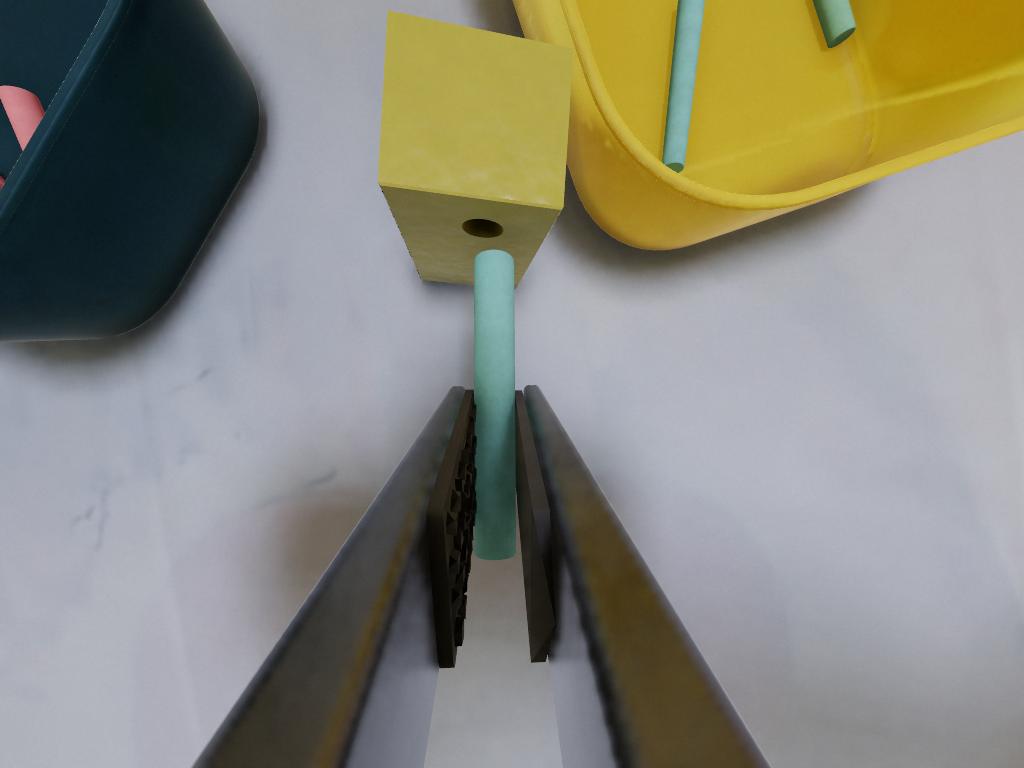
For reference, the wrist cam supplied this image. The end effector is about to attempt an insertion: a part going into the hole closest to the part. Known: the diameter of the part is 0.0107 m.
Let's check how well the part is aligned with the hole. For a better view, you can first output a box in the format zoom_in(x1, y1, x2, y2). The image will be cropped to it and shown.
zoom_in(340, 150, 610, 420)
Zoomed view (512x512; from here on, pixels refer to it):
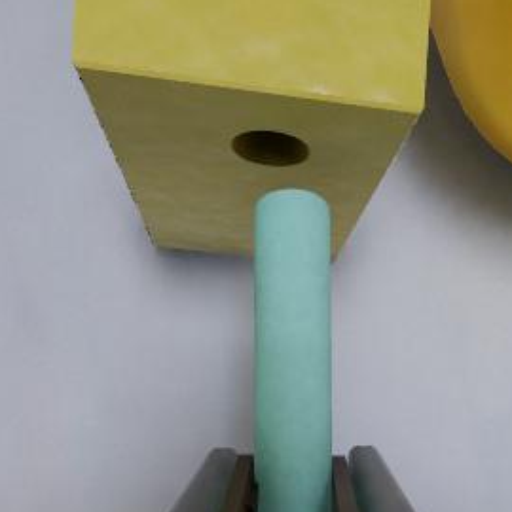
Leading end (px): (292, 209)
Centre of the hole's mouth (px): (270, 149)
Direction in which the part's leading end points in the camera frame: [-0.02, -0.98, 0.21]
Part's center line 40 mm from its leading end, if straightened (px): (274, 491)
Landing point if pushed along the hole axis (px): (296, 146)
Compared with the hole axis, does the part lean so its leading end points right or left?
Left
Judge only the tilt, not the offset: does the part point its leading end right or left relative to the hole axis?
Left
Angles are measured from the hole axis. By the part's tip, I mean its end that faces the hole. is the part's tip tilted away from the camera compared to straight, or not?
yes
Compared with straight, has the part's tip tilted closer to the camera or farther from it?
Farther from the camera.
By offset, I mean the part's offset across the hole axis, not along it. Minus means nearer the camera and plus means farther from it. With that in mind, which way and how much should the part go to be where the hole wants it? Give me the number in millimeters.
+2 mm
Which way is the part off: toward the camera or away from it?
Toward the camera, 2 mm.
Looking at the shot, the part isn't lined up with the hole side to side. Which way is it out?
Right
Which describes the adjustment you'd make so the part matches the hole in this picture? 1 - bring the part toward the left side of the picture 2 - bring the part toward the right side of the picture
1
